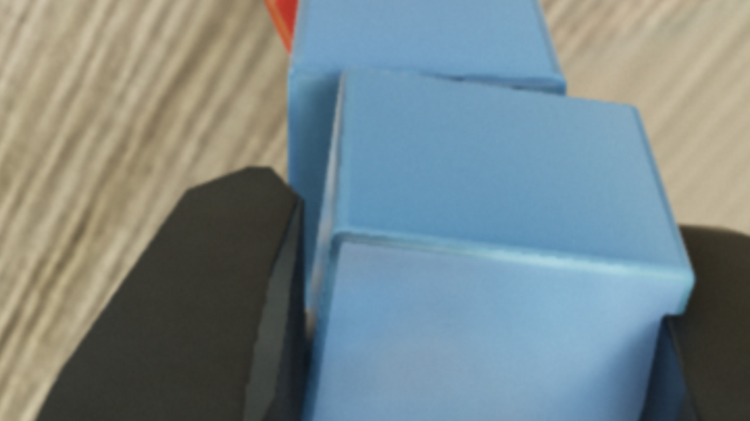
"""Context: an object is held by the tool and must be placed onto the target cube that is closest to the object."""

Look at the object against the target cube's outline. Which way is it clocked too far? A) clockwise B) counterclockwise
A

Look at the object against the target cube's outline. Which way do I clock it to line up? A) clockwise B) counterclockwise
B

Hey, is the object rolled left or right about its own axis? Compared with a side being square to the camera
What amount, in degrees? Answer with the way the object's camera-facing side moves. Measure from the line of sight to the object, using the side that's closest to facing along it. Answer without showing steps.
15 degrees right

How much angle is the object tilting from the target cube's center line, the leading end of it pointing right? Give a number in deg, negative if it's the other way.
1

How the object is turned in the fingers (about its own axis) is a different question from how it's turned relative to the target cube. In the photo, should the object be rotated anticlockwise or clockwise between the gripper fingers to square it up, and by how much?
It should be rotated 7° anticlockwise between the fingers.

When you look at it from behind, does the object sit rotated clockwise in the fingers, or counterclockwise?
clockwise

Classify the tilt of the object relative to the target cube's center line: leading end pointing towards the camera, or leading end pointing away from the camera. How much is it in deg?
4 degrees towards

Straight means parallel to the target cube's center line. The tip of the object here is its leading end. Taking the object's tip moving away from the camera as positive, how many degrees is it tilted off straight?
-4°

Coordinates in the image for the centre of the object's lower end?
[466, 211]

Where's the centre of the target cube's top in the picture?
[421, 200]

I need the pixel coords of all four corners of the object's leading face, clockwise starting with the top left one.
[342, 60], [645, 103], [572, 341], [306, 308]

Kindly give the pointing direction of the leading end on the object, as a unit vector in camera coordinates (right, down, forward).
[-0.01, -0.59, 0.81]

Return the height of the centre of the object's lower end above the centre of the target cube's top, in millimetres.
3.7
